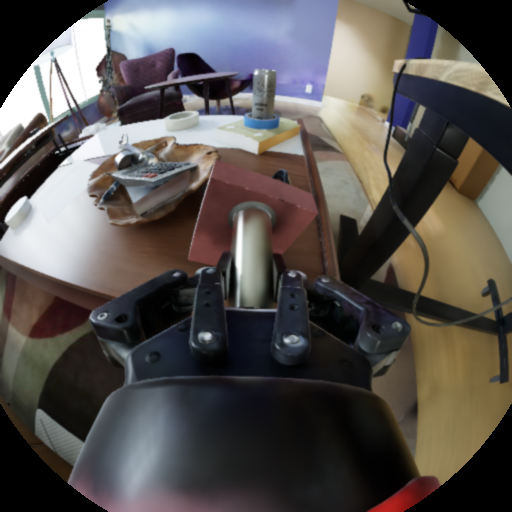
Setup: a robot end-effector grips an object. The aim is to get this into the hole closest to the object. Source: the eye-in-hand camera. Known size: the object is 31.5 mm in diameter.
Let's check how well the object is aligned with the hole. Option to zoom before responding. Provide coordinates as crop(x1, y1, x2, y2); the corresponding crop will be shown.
crop(160, 160, 330, 330)
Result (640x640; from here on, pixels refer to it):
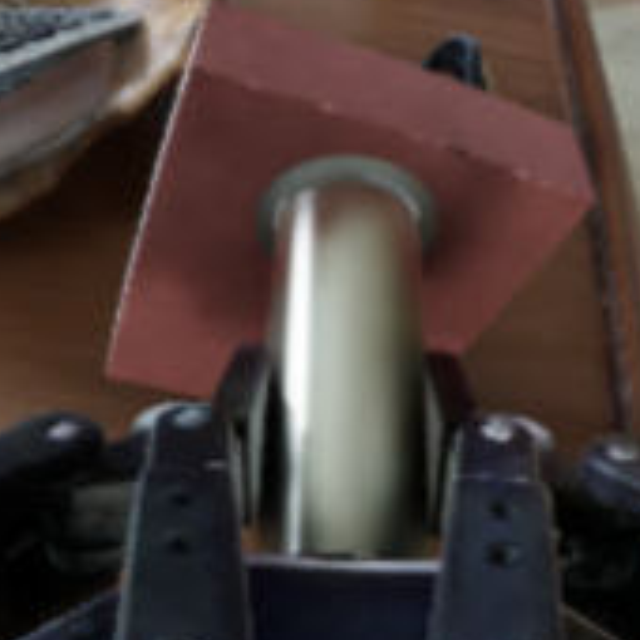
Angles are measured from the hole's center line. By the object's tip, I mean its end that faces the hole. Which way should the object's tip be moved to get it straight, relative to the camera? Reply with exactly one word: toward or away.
away
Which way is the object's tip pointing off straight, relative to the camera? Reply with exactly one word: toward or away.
toward
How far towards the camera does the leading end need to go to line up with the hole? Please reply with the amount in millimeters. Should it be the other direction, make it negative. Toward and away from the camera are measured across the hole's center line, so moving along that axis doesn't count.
-0.2
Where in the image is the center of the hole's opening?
(346, 225)
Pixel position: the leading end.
(347, 230)
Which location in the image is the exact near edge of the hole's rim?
(346, 170)
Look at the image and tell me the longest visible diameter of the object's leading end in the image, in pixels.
141
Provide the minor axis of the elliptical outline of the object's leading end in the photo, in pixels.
91
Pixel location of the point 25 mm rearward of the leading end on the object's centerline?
(346, 324)
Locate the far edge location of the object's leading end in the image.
(347, 273)
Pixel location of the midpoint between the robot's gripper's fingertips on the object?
(346, 389)
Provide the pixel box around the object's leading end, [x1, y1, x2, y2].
[277, 181, 418, 273]
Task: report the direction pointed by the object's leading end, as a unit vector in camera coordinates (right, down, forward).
[0.00, -0.86, 0.51]
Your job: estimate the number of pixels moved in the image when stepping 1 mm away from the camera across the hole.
3.1
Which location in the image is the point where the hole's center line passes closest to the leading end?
(346, 231)
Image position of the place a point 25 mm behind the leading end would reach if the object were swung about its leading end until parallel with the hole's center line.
(347, 319)
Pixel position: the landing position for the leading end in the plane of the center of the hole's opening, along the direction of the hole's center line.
(347, 224)
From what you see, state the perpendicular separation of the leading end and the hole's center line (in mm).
0.3
